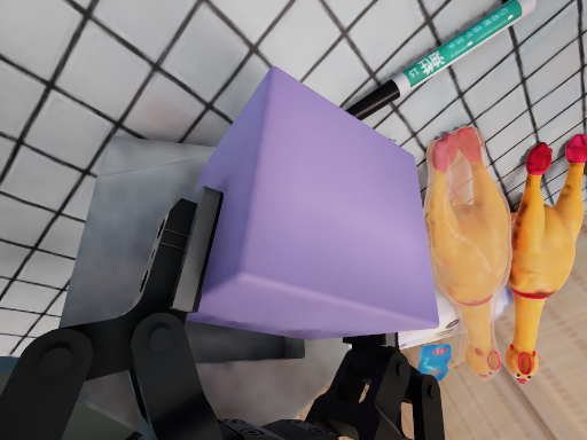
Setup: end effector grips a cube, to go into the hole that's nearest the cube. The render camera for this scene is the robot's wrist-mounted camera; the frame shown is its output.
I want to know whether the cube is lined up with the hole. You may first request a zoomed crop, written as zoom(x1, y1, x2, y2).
zoom(160, 90, 510, 440)
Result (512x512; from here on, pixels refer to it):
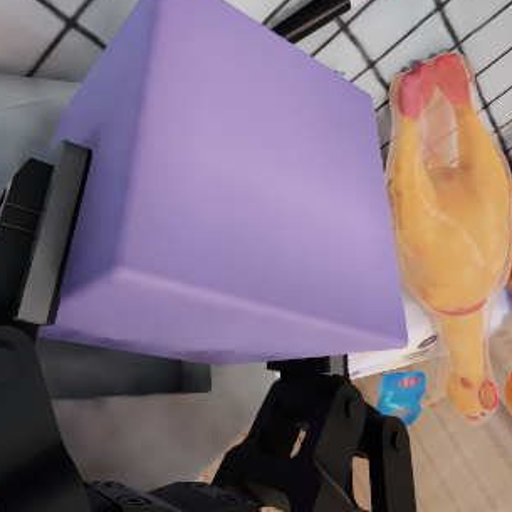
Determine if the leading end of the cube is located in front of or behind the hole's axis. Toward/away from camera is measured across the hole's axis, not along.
behind
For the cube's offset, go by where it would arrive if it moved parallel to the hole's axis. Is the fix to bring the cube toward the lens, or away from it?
Toward the lens, 8.7 mm.
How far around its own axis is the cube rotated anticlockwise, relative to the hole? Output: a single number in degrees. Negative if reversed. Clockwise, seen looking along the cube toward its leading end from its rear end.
-8
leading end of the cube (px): [138, 240]
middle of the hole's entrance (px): [118, 278]
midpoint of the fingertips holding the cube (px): [202, 205]
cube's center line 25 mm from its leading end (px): [178, 217]
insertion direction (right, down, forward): [-0.56, 0.34, 0.75]
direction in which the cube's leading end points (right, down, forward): [-0.56, 0.36, 0.75]
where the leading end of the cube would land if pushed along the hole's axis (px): [128, 246]
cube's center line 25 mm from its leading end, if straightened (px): [178, 218]
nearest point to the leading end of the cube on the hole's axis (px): [128, 274]
